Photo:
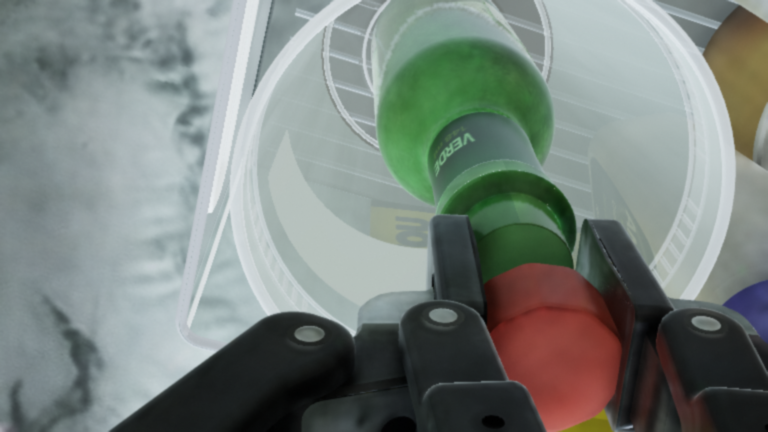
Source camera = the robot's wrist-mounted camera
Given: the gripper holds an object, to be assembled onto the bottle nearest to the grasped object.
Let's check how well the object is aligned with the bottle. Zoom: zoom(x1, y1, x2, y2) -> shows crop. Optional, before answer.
zoom(350, 170, 610, 430)
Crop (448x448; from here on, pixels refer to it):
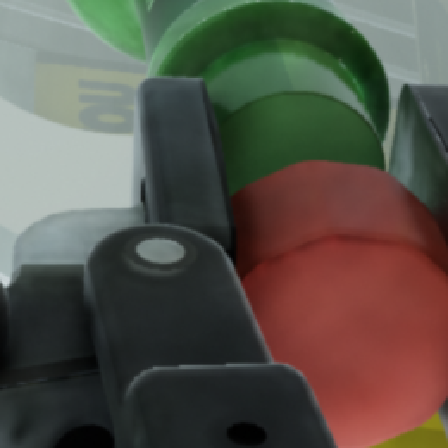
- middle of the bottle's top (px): (290,179)
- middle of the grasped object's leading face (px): (318,266)
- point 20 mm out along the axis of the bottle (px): (323,280)
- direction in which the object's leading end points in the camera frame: [-0.01, -0.40, 0.92]
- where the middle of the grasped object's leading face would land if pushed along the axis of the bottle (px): (295,195)
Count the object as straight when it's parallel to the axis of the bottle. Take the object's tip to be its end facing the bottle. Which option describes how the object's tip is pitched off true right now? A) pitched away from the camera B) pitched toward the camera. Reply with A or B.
A
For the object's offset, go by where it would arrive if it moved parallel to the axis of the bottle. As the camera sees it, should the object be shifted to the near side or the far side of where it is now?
the near side
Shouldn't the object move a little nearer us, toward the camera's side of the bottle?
Yes
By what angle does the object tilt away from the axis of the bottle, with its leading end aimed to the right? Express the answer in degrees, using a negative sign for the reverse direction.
0
